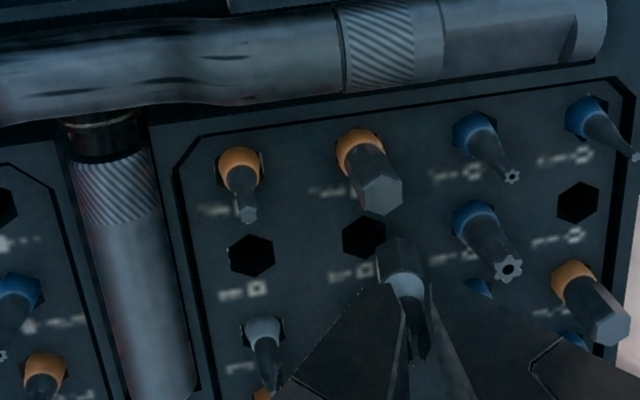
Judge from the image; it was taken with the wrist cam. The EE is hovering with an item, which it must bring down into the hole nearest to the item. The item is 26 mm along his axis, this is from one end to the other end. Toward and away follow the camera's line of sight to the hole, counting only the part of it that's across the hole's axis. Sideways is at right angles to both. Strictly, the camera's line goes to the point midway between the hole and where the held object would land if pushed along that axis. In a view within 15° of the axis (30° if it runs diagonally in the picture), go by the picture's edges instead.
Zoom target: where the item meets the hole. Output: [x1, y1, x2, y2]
[300, 170, 530, 400]
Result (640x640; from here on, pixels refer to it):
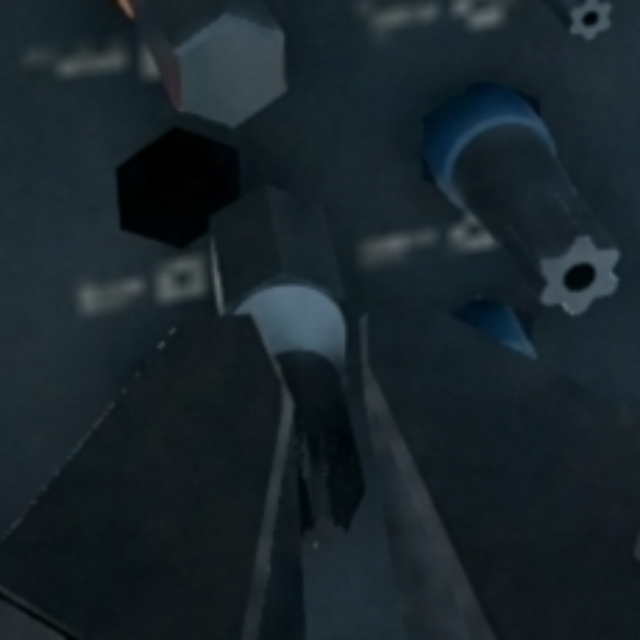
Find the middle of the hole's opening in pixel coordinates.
[179, 188]
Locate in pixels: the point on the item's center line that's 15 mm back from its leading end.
[297, 394]
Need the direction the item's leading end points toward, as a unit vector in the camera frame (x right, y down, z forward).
[-0.01, -0.47, 0.88]
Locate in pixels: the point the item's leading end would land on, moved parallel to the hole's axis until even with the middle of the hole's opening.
[254, 208]
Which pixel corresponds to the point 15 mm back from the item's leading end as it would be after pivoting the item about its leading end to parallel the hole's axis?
[344, 389]
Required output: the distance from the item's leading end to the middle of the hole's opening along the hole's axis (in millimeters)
2.7
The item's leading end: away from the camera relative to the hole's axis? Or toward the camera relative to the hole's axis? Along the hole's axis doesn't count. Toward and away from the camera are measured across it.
Away
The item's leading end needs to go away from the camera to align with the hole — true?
No
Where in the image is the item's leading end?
[266, 233]
